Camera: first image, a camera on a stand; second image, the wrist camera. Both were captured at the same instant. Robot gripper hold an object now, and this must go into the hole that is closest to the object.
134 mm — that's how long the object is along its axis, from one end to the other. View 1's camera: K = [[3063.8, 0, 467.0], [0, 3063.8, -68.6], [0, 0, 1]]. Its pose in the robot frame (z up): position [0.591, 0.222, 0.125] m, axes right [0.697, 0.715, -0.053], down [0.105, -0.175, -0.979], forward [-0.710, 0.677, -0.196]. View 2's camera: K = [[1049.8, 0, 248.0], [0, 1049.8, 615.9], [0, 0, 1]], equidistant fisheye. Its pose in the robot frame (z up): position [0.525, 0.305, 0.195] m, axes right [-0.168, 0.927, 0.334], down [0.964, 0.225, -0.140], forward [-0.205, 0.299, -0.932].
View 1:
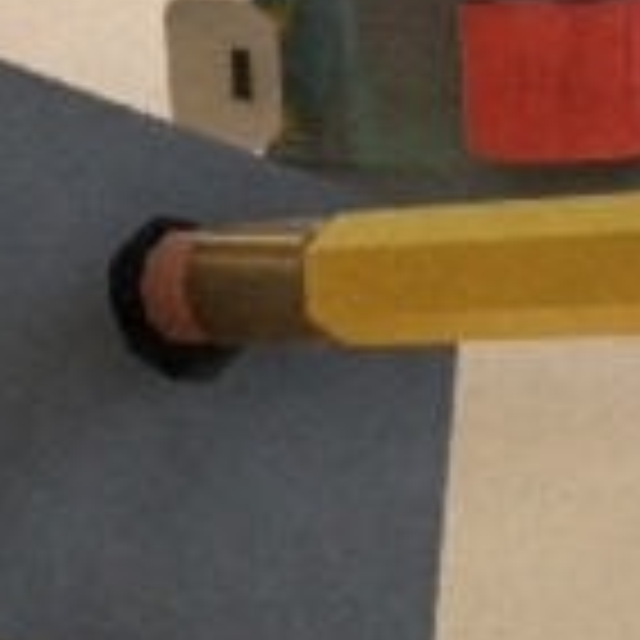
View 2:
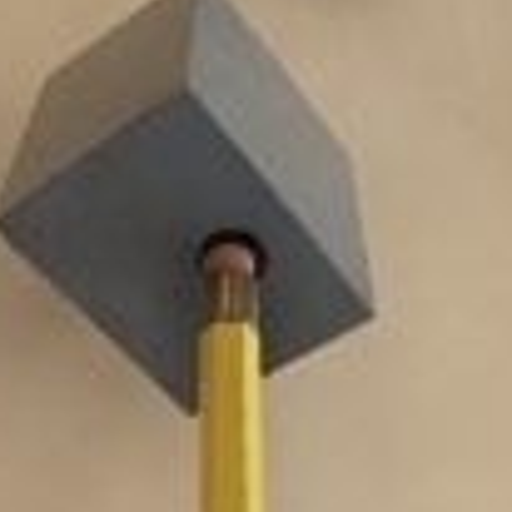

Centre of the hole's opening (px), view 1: (182, 299)
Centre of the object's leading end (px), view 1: (179, 287)
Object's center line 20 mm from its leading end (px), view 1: (418, 275)
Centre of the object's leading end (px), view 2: (229, 258)
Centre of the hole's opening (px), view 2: (231, 259)
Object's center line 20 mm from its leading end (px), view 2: (229, 372)
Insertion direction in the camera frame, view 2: [0.00, -0.79, 0.61]
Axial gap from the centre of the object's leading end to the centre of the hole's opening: 1.1 mm
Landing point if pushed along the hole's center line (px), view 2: (229, 254)
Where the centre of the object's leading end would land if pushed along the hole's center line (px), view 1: (170, 292)
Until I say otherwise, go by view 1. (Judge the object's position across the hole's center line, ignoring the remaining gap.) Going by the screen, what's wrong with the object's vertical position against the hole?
It's high
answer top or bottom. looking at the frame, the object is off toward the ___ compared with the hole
top
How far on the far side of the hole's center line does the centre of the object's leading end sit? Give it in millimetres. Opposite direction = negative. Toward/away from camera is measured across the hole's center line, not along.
-0.6
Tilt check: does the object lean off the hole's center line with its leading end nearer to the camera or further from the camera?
Nearer
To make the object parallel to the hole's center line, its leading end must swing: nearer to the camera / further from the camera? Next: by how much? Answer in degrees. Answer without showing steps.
Further, 5 degrees
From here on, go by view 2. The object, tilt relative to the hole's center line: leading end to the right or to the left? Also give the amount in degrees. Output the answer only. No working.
Left, 1 degree
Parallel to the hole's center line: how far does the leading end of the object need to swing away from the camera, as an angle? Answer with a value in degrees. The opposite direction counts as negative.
17
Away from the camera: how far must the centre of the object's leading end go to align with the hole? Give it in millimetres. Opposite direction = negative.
0.9
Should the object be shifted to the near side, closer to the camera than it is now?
No
